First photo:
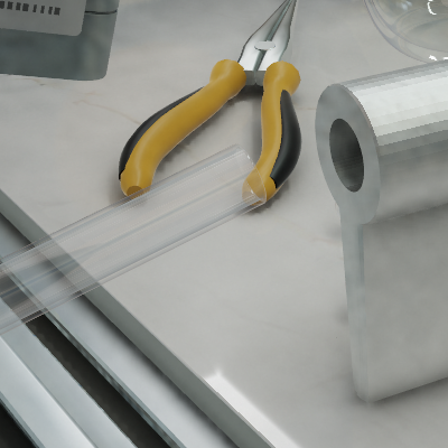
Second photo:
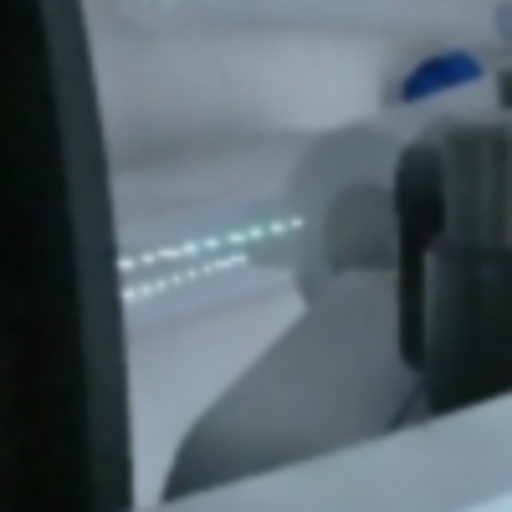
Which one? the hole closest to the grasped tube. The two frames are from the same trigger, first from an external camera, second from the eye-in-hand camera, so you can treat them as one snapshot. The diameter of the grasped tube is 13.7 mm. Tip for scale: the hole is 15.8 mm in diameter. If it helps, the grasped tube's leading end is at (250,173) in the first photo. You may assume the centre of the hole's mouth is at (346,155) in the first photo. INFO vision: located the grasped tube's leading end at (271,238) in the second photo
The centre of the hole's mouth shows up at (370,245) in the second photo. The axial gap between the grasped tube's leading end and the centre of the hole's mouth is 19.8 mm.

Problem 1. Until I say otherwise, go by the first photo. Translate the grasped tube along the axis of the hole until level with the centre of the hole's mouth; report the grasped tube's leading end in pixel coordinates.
(335,152)

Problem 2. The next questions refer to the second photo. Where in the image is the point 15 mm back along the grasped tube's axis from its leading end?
(173,266)

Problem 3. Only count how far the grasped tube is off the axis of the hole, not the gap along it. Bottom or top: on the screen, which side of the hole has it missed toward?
top

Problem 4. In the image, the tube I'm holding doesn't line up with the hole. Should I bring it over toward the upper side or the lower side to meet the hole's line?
lower

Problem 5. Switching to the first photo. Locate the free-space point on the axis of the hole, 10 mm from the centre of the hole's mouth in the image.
(303,166)

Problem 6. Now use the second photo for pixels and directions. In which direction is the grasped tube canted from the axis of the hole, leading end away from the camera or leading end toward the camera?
toward

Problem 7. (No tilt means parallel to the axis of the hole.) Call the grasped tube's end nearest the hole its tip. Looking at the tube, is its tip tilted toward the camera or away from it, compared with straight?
toward

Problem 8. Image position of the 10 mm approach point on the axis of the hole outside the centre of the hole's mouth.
(328,263)

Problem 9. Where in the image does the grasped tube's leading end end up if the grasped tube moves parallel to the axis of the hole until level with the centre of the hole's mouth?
(359,203)

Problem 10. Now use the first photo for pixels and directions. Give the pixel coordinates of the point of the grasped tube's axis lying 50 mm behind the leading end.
(28,283)

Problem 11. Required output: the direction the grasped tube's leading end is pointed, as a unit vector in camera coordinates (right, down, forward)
[0.85, -0.44, 0.30]

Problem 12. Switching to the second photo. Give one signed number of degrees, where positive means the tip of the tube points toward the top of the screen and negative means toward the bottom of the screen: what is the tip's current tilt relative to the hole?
-4

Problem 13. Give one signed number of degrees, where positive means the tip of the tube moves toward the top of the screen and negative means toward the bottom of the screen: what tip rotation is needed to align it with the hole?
4
